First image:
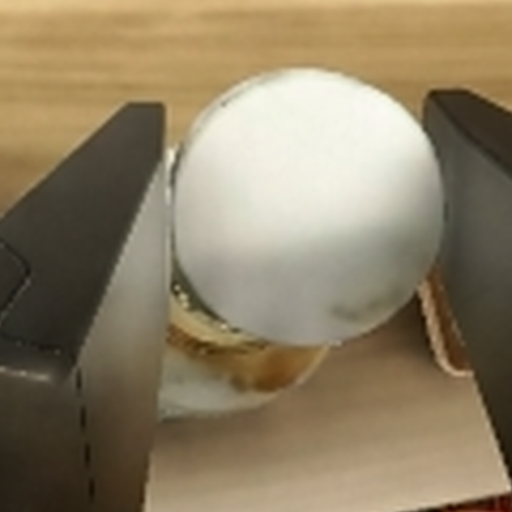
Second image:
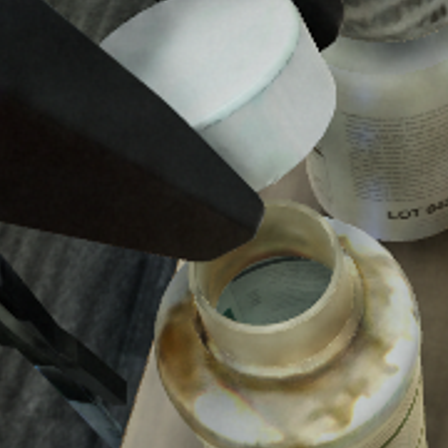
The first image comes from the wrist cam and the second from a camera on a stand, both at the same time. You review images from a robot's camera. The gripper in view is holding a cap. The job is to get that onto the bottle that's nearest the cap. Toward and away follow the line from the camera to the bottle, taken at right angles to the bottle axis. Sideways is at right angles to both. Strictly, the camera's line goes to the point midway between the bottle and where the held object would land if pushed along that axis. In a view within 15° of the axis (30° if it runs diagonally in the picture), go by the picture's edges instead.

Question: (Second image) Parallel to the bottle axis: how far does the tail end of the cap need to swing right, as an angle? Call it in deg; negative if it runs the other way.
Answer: 10
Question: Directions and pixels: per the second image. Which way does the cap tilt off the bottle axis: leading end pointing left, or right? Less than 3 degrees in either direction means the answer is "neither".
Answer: right
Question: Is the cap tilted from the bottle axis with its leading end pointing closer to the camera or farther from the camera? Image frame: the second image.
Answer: closer
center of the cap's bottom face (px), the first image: (298, 200)
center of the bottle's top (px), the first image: (243, 251)
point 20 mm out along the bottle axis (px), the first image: (278, 222)
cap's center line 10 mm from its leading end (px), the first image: (308, 212)
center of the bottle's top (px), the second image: (265, 262)
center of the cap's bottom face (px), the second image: (225, 130)
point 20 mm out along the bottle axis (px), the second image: (238, 182)
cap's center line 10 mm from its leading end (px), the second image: (183, 60)
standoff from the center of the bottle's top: 30.4 mm
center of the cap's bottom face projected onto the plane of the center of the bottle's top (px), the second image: (268, 261)
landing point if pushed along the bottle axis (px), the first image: (241, 248)
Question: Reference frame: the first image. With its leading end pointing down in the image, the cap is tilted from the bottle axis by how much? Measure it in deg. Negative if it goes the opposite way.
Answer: -19
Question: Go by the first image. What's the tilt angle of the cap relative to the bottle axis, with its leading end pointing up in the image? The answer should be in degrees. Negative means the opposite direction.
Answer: 19
